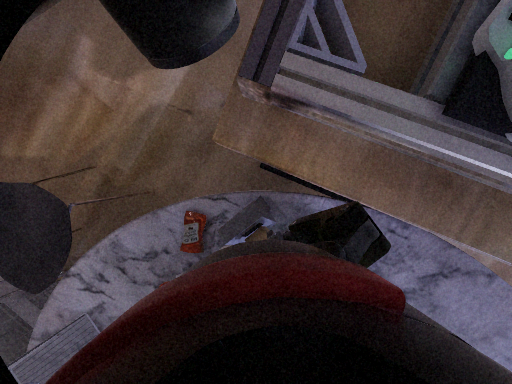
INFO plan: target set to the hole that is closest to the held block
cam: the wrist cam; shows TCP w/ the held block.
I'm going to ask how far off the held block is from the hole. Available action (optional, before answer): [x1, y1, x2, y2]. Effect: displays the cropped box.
[210, 190, 310, 290]
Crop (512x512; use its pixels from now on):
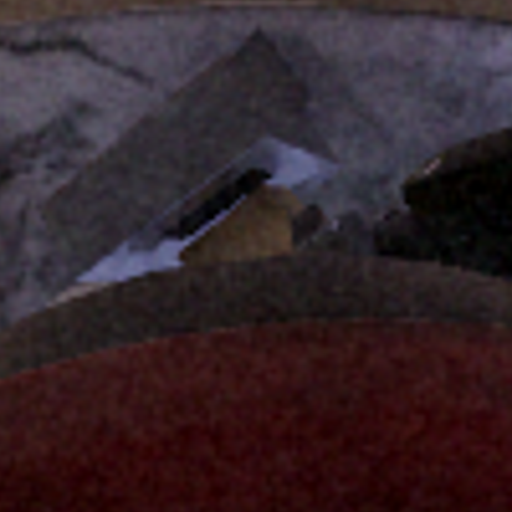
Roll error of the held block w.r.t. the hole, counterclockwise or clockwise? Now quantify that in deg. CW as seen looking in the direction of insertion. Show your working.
Across its leading end, its midline runs from (191, 254) to (277, 184)
Matched to the hole, that would run from (189, 254) to (279, 184)
So it's rolled about 5° counterclockwise
=> 5 degrees counterclockwise
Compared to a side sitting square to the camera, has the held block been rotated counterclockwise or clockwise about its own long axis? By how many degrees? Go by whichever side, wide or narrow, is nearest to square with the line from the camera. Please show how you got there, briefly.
Across its leading end, its midline runs from (191, 254) to (277, 184)
Square to the camera, that would run from (183, 252) to (282, 187)
So it's rolled about 21° counterclockwise
=> 21 degrees counterclockwise
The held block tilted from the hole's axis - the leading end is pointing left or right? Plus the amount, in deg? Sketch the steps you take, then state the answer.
Leading end at (233, 219)
10 mm back along its center line: (258, 259)
If it were straight, that would be at (257, 260)
The difference has a component of 0.9 px right
At about 4.8 px/mm, that's 0.9 / 4.8 = 0.2 mm
Its back end leans asin(0.2 / 10) = 1° that way, so its leading end points left
=> 1 degree left
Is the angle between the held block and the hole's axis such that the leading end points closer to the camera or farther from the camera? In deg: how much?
2 degrees farther
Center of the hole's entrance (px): (216, 205)
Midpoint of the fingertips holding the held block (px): (270, 291)
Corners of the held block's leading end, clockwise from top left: (174, 254), (263, 182), (290, 186), (207, 253)
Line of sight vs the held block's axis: 74 degrees
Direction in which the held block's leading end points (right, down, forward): [-0.51, -0.72, 0.46]
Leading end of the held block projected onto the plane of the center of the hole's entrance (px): (223, 201)
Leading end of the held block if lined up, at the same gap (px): (227, 224)
